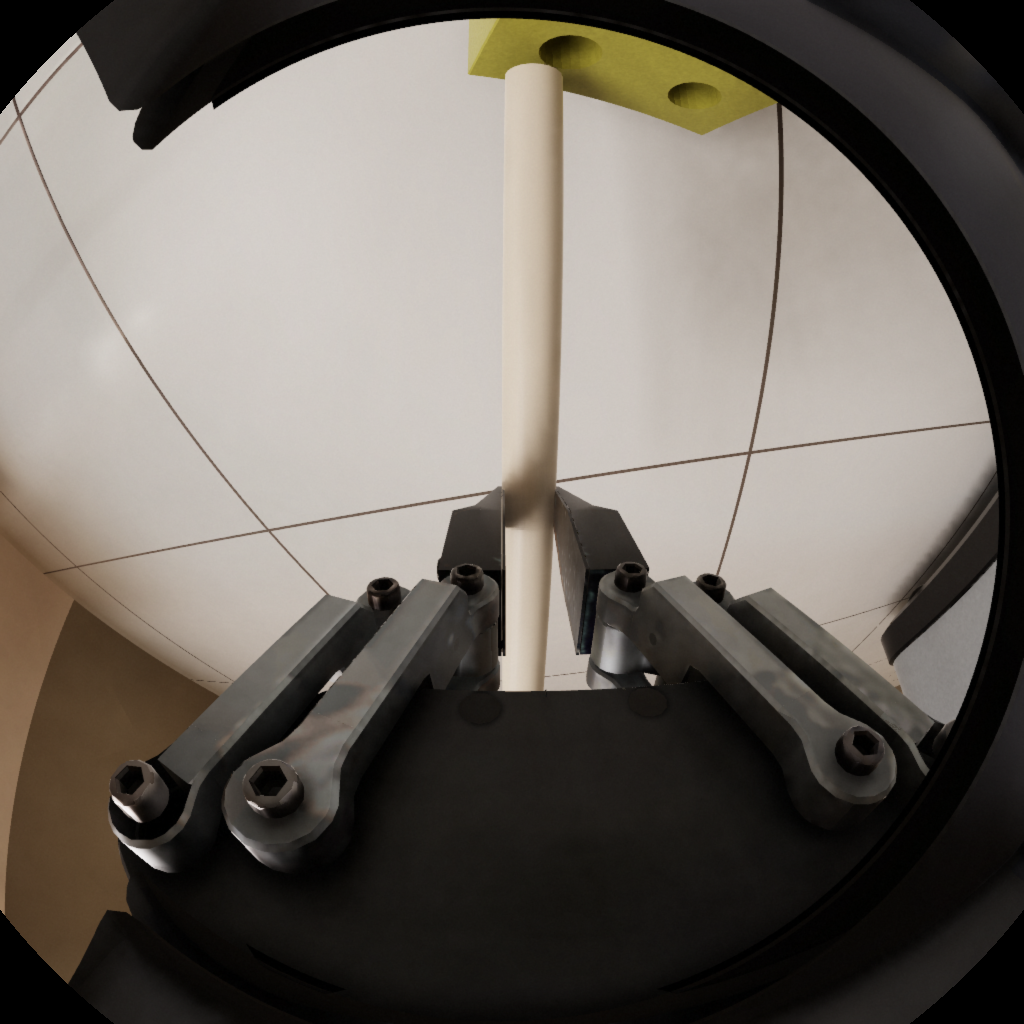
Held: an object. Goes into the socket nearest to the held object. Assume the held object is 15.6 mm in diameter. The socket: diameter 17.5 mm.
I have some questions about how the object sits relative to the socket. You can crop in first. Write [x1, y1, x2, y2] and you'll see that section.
[420, 0, 660, 240]
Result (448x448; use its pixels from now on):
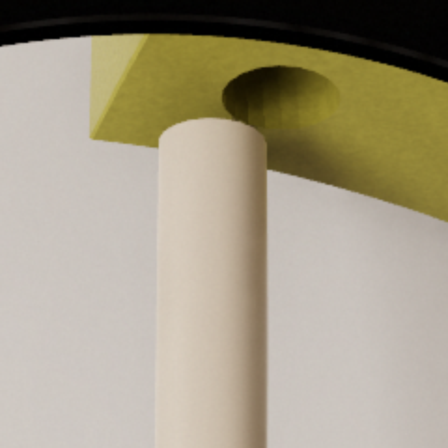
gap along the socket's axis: 8.6 mm

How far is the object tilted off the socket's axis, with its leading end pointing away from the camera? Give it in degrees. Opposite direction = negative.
-3.9

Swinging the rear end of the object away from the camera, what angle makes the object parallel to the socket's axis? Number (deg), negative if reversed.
-3.9

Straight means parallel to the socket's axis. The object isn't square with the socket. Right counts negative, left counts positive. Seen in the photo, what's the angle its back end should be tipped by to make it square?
-1.7°

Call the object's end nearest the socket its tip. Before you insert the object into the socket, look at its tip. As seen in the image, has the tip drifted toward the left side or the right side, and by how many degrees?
The right side, 1.7 degrees
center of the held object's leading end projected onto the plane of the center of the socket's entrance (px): (210, 104)
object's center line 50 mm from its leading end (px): (211, 432)
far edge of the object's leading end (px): (215, 167)
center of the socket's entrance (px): (281, 98)

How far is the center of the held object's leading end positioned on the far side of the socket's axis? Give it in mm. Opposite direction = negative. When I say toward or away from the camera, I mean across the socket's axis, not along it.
1.4

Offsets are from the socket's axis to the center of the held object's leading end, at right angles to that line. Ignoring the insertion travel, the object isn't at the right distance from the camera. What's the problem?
It's too far from the camera.
